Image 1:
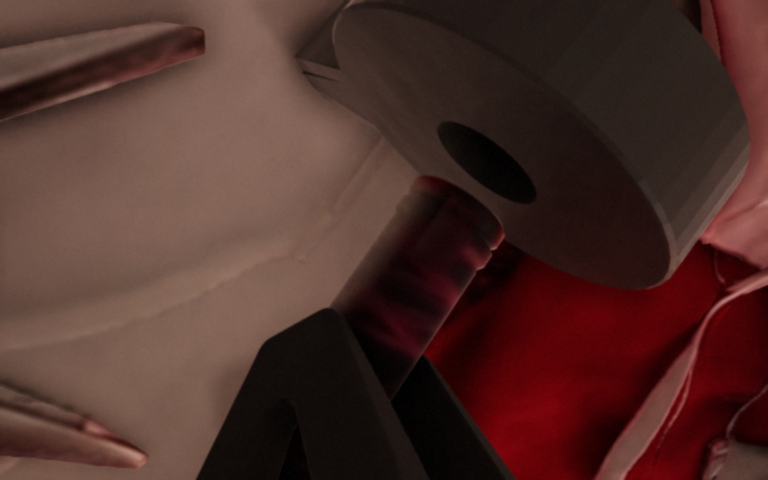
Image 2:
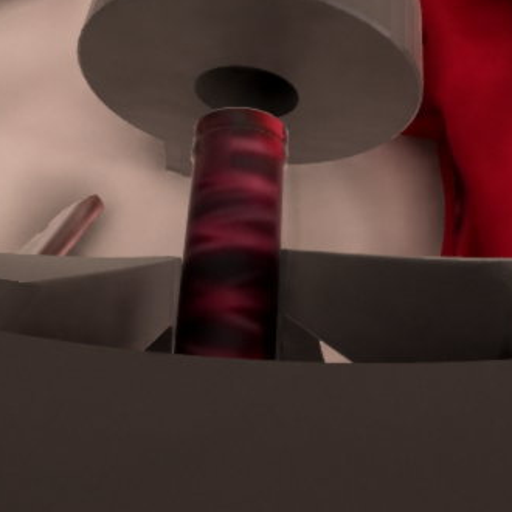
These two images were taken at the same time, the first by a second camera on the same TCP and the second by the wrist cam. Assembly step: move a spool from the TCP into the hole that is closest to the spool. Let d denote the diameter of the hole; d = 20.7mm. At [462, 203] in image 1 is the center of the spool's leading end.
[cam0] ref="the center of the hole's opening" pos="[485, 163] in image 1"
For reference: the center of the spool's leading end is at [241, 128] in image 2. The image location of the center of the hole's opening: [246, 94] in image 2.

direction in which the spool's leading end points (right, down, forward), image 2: [0.06, -0.86, 0.51]
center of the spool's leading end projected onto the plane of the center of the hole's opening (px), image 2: [247, 90]
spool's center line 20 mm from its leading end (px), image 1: [394, 302]
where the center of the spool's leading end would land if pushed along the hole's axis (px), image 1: [492, 166]
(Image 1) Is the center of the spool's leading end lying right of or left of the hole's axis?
right
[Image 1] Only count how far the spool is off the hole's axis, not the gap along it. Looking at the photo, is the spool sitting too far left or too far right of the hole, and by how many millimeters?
Too far right, 1.1 mm
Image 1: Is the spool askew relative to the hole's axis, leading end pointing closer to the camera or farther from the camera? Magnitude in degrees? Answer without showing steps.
1° closer
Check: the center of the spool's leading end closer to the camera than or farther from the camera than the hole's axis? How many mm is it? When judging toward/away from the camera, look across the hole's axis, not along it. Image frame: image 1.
1.2 mm closer
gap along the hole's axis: 8.2 mm
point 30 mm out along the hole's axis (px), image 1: [374, 301]
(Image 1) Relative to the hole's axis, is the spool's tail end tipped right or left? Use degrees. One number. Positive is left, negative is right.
-5
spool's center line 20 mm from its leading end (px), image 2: [234, 229]
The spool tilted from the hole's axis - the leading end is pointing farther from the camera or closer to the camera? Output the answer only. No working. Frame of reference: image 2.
farther
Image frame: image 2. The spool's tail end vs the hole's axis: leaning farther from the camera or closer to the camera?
closer
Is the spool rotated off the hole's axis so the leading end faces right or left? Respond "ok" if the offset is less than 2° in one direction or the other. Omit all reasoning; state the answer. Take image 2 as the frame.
left
